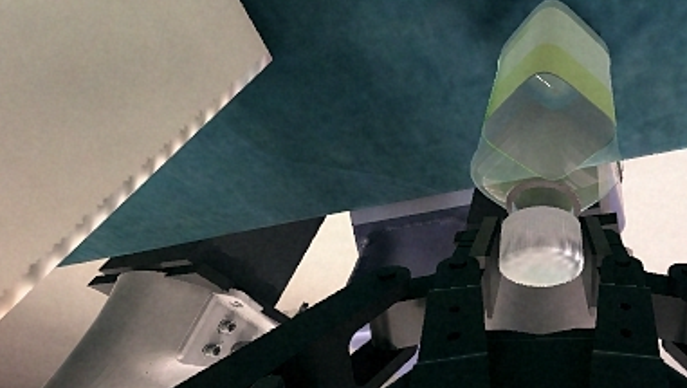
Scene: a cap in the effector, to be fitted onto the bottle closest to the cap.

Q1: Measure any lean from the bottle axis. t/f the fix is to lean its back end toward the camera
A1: true
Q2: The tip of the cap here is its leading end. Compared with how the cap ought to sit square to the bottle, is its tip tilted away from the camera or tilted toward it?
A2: Toward it
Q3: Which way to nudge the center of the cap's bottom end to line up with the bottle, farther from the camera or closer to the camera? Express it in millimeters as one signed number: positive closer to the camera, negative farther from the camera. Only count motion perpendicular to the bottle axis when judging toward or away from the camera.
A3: -0.2
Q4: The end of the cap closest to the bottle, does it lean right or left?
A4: It leans left.
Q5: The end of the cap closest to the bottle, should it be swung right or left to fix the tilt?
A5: It should be swung right.
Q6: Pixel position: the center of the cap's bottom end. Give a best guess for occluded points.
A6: [541, 229]
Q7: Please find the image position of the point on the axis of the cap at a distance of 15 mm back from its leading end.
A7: [541, 263]
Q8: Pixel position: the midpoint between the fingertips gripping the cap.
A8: [541, 246]
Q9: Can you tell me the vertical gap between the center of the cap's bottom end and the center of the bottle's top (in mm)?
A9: 11.5 mm
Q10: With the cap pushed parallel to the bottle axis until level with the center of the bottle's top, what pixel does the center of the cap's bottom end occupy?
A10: [543, 207]
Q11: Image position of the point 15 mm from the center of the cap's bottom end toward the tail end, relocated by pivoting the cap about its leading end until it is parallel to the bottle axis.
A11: [539, 261]
